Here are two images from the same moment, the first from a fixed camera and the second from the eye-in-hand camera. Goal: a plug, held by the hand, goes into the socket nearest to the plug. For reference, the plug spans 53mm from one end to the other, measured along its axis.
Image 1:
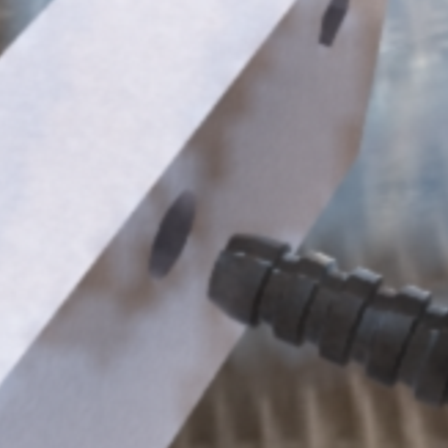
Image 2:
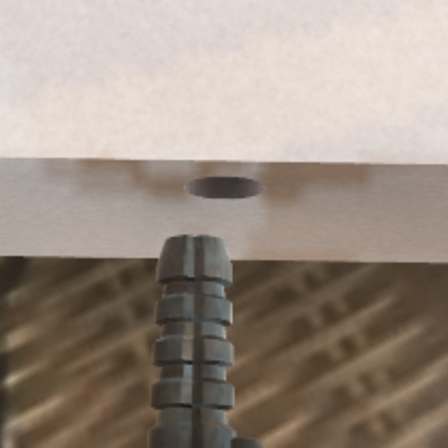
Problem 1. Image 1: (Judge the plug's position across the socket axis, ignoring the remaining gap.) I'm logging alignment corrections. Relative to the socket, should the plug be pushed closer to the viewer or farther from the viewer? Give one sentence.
It should be pushed farther from the viewer.

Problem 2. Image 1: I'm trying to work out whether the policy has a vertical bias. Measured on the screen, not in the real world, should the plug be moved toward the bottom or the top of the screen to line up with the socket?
Top

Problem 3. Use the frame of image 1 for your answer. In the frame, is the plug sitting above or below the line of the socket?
Below

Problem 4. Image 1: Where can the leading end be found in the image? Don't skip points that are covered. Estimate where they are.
(221,266)

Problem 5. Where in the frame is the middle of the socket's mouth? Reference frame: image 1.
(173,235)

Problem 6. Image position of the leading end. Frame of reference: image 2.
(194,239)

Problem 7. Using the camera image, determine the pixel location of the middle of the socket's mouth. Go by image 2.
(224,188)

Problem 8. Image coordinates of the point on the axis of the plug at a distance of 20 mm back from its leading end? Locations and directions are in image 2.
(192,416)

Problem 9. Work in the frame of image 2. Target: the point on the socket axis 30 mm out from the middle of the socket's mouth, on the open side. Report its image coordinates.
(222,445)

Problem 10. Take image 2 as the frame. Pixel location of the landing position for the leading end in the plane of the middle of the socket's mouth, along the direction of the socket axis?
(195,181)

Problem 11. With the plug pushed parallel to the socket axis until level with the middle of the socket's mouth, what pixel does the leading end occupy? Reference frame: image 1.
(156,239)
